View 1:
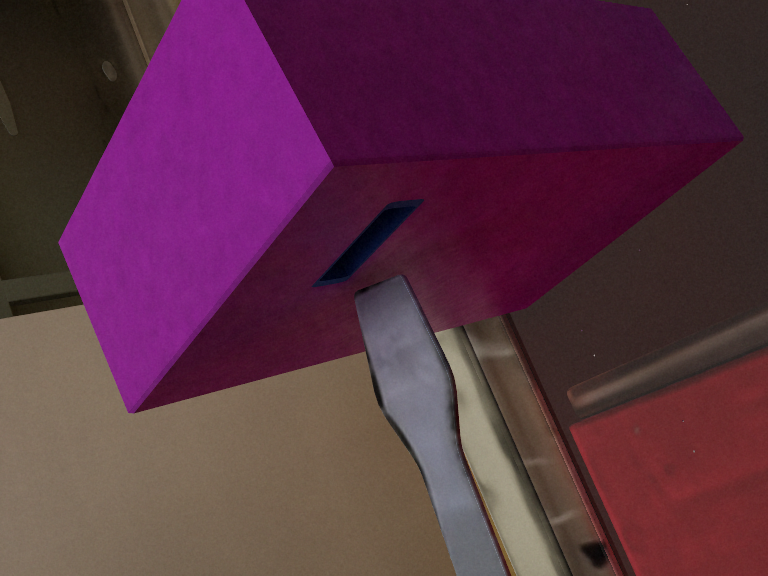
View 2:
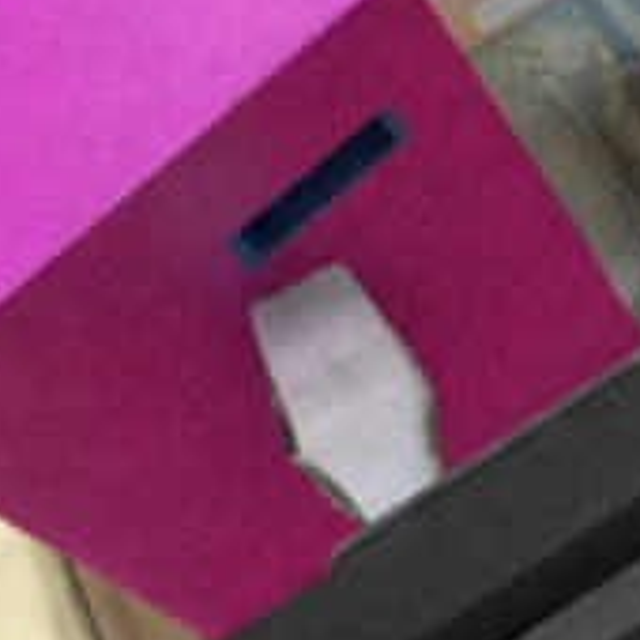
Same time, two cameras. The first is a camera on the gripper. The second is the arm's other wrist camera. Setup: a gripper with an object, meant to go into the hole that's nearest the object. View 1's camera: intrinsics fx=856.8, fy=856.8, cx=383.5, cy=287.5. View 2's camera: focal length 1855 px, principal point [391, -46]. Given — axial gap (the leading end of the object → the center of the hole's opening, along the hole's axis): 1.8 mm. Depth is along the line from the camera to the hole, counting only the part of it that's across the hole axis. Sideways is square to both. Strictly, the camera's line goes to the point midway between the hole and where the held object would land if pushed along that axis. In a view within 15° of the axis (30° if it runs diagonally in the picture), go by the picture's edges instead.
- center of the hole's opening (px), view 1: [365, 245]
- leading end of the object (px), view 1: [376, 279]
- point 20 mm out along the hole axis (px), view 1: [436, 377]
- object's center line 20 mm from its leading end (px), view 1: [425, 412]
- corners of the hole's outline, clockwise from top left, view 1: [385, 209], [417, 205], [348, 276], [317, 282]
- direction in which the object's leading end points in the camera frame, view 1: [-0.34, -0.92, 0.22]
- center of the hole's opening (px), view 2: [318, 187]
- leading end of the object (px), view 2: [292, 279]
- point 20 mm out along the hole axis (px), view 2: [437, 332]
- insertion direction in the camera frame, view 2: [-0.54, -0.56, 0.63]
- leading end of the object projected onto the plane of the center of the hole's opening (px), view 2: [282, 267]
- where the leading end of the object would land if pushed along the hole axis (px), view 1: [370, 269]
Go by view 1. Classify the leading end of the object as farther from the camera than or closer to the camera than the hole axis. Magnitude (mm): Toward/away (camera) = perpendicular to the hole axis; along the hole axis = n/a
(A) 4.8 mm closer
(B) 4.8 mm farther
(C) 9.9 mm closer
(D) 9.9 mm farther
D
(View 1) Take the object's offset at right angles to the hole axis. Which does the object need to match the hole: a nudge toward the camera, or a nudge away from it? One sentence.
It needs a nudge toward the camera.
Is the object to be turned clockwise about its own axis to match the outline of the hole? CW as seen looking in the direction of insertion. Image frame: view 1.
no
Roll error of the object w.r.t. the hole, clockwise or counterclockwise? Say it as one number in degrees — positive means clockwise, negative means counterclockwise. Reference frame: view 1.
+7
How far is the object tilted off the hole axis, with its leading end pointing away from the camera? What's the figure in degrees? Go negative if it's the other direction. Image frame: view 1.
-4
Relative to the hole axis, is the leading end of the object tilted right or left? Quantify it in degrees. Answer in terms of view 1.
8 degrees right
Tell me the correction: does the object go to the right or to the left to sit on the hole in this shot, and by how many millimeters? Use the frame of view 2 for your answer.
To the right, 7.3 millimeters
